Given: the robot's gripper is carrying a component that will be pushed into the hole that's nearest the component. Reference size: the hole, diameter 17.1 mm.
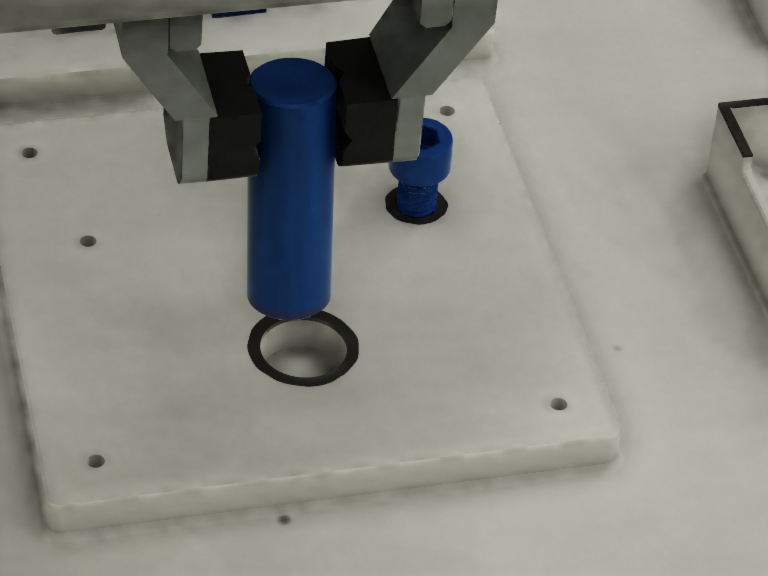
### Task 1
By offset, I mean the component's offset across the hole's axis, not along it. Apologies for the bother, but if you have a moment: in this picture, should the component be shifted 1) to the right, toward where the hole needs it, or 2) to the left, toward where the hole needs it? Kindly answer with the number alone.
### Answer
1
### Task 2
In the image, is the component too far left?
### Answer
Yes
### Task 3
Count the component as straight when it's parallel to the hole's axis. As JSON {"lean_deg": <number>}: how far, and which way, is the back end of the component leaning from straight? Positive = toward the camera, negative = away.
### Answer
{"lean_deg": -5}
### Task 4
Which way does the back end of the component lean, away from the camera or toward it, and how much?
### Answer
Away from the camera, 5 degrees.
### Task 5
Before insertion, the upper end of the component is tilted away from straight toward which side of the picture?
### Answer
Left
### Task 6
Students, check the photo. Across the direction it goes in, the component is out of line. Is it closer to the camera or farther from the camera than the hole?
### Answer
Closer
